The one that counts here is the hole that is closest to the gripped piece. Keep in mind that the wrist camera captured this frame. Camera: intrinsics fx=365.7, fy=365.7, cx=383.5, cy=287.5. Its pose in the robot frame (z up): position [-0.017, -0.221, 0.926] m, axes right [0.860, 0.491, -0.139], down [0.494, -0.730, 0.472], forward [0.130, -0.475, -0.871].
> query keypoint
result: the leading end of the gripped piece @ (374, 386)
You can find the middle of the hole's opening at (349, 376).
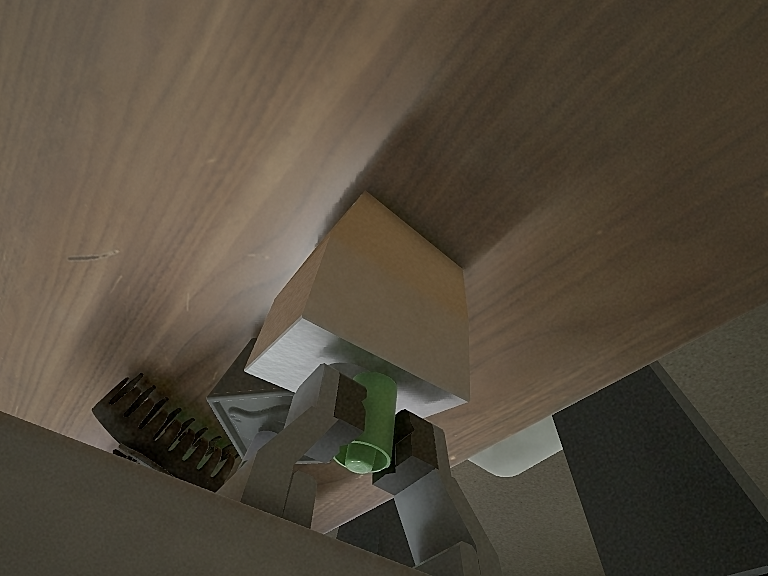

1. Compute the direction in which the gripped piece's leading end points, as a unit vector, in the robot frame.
[-0.08, 0.15, -0.99]
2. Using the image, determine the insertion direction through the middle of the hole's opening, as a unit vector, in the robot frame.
[-0.17, 0.30, -0.94]
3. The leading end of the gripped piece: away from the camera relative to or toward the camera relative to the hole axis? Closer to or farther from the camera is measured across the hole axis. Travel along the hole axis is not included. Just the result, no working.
toward
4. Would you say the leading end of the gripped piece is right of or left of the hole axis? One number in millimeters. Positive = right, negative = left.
8.9
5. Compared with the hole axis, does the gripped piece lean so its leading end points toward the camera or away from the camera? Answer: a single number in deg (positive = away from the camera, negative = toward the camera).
10.2
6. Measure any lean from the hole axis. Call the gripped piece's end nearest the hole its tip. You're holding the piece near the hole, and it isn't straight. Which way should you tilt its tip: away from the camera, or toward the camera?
toward
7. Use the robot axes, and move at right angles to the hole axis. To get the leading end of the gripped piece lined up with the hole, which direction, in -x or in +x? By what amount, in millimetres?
7.9 mm -x
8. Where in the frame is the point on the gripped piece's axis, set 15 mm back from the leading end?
(366, 427)
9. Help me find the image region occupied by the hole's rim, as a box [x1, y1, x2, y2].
[322, 362, 375, 389]
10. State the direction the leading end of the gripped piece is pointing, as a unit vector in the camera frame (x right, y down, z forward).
[0.14, -0.61, 0.78]
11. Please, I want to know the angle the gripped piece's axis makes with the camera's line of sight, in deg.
54.0
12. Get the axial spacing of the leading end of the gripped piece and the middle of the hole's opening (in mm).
2.7
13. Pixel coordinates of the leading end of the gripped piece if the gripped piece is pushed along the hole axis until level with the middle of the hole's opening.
(375, 379)
